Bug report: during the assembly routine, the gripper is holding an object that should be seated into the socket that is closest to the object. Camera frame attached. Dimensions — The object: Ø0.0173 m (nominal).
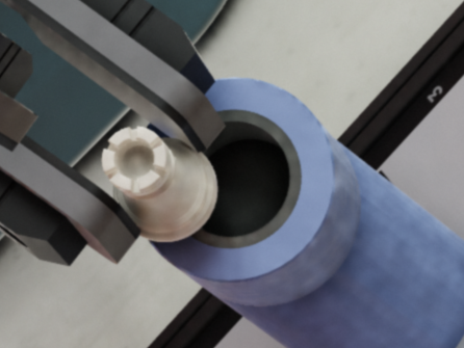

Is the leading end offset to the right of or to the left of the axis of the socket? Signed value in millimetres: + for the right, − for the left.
-9
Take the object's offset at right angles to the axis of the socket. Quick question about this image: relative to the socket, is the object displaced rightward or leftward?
It's displaced leftward.
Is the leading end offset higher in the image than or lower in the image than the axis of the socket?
lower
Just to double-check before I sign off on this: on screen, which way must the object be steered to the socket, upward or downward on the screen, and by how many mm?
Upward, 3 mm
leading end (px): [167, 191]
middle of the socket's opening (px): [231, 178]
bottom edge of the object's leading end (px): [166, 242]
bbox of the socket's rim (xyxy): [174, 121, 289, 236]
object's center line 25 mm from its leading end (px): [138, 163]
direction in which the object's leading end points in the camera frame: [0.16, 0.21, 0.96]
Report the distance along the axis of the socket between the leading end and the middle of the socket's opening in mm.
Hard to tell from nearly end-on: roughly 0 to 27 mm. A side view would settle it.
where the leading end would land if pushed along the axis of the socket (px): [177, 199]
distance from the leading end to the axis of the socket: 10 mm
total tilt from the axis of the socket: 1°
